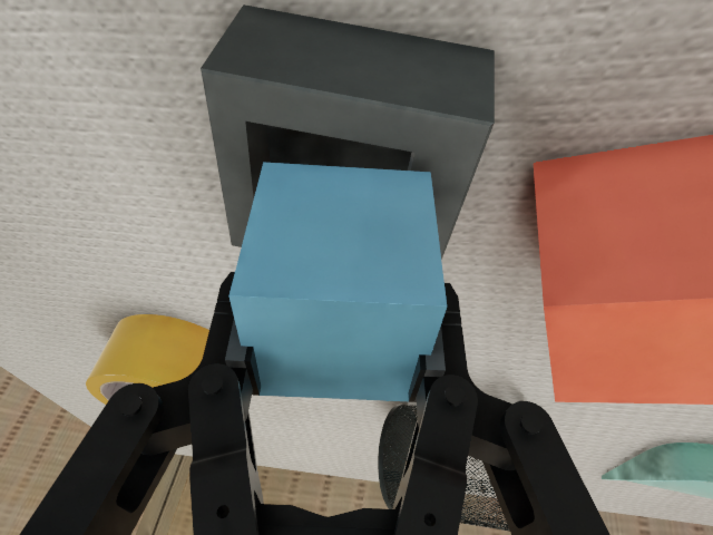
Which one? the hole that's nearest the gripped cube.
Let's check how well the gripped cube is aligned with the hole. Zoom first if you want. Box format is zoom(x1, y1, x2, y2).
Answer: zoom(160, 80, 520, 440)
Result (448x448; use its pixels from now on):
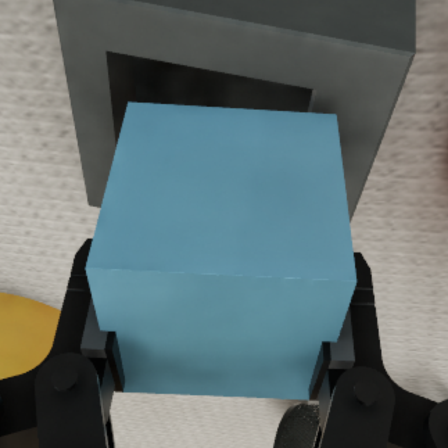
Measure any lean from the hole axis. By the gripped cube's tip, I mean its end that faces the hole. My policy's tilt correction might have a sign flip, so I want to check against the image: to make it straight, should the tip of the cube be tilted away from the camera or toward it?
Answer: The tip should be tilted toward the camera.
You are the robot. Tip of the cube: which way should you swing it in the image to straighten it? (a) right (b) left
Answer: a
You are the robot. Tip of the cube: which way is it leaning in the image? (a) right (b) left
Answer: b
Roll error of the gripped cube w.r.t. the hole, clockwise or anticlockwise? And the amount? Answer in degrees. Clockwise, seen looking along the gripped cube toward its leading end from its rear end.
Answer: Anticlockwise, 3 deg
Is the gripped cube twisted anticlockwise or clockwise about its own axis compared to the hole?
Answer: Anticlockwise
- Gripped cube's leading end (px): (228, 182)
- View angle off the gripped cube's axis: 45 deg
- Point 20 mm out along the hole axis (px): (190, 200)
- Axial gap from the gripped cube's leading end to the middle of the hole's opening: 12.2 mm
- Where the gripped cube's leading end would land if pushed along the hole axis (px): (236, 151)
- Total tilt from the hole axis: 9 deg
